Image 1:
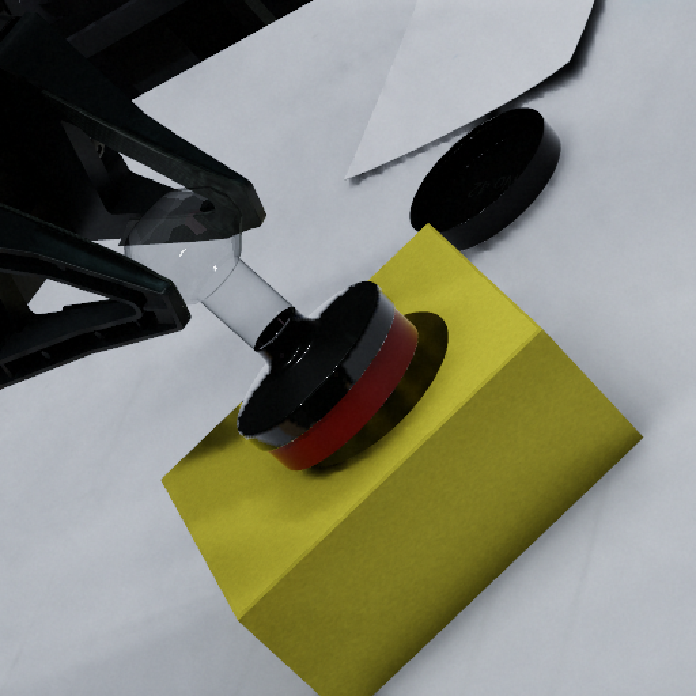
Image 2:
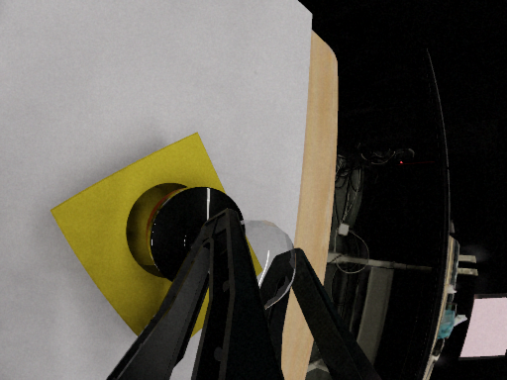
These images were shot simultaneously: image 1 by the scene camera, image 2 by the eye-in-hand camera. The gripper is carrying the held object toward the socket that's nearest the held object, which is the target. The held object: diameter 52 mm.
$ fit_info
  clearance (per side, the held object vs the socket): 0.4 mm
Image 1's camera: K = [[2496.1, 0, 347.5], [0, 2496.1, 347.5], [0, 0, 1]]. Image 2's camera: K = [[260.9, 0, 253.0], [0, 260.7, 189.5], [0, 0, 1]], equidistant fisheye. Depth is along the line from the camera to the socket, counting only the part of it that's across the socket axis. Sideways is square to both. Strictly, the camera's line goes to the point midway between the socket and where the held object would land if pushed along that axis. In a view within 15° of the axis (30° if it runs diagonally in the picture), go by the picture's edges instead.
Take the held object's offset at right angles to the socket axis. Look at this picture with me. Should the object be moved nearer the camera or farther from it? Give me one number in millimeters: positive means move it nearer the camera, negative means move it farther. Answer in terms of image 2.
+8 mm
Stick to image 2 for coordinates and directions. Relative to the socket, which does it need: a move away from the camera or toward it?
toward
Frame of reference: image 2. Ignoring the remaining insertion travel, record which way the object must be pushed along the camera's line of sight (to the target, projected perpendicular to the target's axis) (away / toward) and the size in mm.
Toward, 8 mm
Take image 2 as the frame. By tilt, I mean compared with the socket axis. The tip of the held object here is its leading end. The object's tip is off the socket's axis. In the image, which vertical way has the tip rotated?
Up
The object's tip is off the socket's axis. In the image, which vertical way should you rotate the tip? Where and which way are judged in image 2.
Down
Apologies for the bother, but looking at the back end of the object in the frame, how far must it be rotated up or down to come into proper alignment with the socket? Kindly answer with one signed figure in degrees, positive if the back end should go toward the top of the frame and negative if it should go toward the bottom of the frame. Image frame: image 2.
+8°
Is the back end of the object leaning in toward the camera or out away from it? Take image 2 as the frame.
toward
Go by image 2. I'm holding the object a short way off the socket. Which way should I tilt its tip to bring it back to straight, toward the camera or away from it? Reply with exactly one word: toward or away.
toward
